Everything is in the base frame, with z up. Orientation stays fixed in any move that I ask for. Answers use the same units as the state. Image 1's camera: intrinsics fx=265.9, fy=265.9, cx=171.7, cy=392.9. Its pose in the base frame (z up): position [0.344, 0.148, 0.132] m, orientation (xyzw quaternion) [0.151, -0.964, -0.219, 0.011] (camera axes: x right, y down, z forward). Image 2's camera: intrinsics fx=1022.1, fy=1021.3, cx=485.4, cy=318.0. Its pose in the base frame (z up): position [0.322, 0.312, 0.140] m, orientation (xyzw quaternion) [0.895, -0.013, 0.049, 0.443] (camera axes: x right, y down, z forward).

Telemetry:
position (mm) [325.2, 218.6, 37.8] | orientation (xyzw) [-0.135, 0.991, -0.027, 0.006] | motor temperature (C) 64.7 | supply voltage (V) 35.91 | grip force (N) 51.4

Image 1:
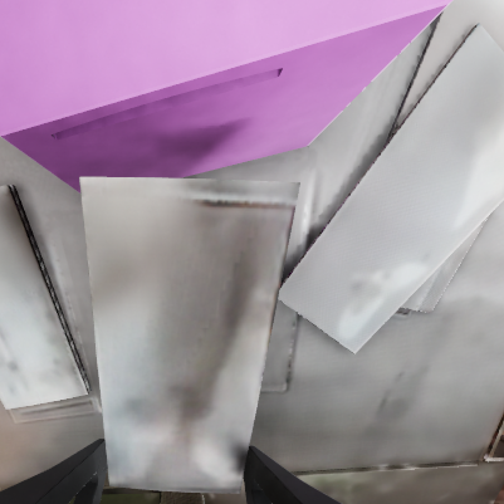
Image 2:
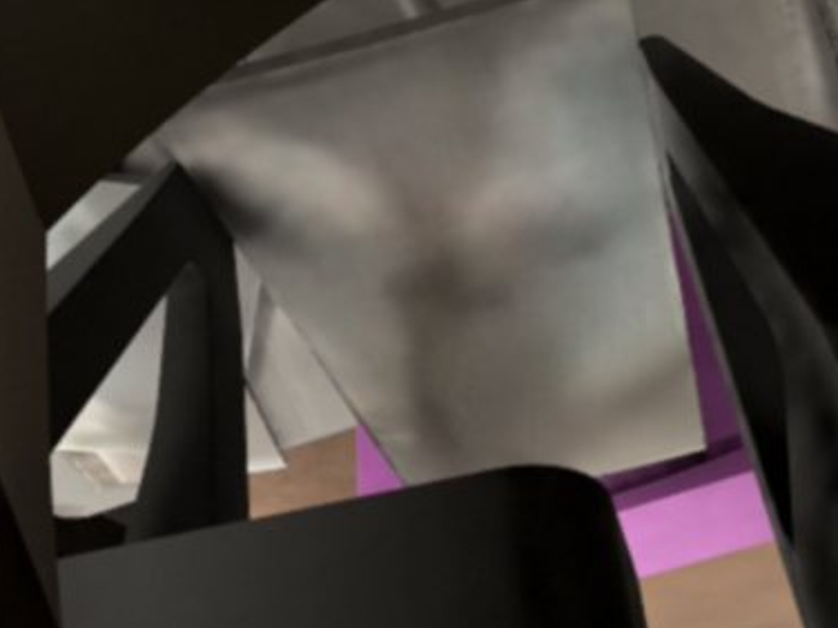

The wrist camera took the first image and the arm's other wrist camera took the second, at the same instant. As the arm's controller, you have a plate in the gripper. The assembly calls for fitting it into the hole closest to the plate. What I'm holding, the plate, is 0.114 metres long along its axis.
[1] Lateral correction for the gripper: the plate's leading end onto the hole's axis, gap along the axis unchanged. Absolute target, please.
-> [329.0, 220.6, 34.0]
